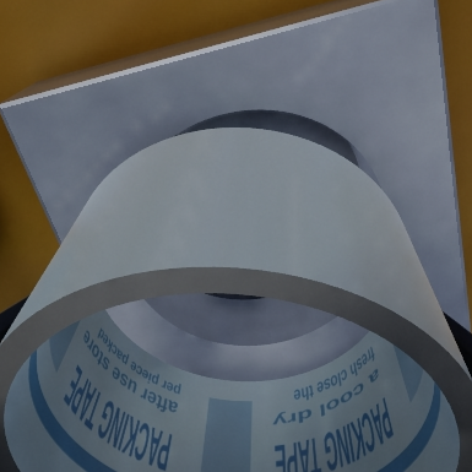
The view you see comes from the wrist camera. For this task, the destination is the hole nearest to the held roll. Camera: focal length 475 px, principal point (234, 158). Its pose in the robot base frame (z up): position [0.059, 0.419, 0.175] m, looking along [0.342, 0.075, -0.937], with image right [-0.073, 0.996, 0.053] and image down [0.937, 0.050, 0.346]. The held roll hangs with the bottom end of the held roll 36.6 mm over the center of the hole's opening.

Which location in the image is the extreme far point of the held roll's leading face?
(259, 391)
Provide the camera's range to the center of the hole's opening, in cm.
16.1 cm
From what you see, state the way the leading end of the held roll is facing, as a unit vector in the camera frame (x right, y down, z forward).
[0.06, -0.46, 0.89]
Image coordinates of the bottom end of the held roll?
(239, 280)
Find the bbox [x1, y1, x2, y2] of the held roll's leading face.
[73, 127, 410, 391]
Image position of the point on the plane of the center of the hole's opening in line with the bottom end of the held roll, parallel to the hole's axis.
(232, 215)
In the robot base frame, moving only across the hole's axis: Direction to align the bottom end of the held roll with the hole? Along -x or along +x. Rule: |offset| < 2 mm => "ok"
+x
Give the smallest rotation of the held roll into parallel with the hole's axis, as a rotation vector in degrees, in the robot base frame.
[-6, -7, 0]
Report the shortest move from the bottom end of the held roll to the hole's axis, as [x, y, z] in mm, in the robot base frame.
[8.6, 8.4, 0.0]
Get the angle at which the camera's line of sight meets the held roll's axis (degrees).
42 deg
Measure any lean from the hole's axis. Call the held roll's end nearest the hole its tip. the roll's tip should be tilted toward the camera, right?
no
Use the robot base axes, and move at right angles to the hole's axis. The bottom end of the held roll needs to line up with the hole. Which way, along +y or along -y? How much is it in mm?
+y, 8 mm
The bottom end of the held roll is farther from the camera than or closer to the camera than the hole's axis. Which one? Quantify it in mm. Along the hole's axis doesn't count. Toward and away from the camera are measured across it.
closer, 10 mm
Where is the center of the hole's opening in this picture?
(255, 239)
